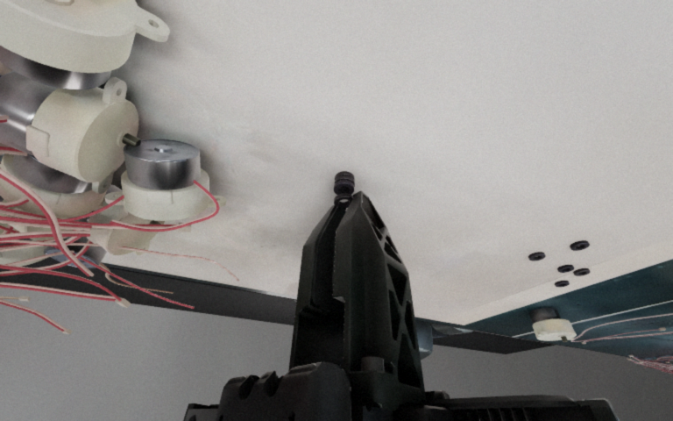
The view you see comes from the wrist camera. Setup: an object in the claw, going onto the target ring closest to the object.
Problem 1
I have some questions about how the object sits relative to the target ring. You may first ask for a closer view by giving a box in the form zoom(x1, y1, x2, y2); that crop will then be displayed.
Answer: zoom(290, 140, 390, 240)
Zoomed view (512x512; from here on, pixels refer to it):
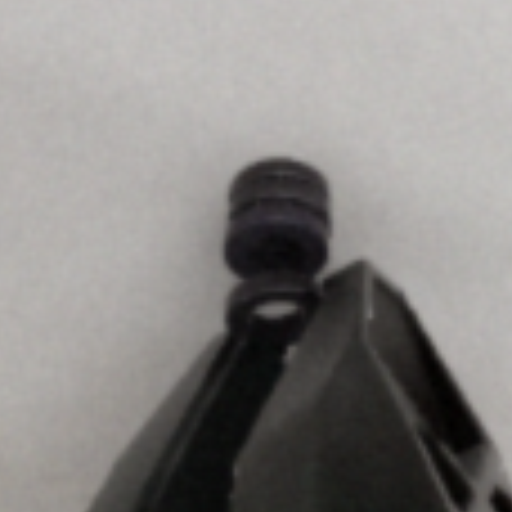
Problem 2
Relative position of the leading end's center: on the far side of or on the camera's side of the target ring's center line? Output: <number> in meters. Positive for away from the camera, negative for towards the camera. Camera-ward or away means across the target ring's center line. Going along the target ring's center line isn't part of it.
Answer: 0.0045
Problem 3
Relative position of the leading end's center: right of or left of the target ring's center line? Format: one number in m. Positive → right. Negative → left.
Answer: 0.0000
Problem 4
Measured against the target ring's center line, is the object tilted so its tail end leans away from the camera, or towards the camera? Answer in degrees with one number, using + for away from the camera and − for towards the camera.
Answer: 4
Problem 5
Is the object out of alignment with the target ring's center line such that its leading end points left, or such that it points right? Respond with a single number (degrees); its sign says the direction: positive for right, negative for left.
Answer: -6
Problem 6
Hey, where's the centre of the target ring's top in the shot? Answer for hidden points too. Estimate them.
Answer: (276, 256)
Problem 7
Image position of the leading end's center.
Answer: (275, 301)
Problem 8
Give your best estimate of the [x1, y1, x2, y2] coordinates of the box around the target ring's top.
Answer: [223, 219, 329, 290]
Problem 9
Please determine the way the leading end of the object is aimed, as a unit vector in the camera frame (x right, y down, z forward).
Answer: [-0.08, -0.83, 0.55]
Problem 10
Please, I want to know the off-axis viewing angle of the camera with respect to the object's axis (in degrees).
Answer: 54
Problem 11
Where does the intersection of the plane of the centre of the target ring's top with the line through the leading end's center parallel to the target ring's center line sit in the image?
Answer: (275, 288)
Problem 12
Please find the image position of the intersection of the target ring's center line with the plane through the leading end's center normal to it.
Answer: (275, 268)
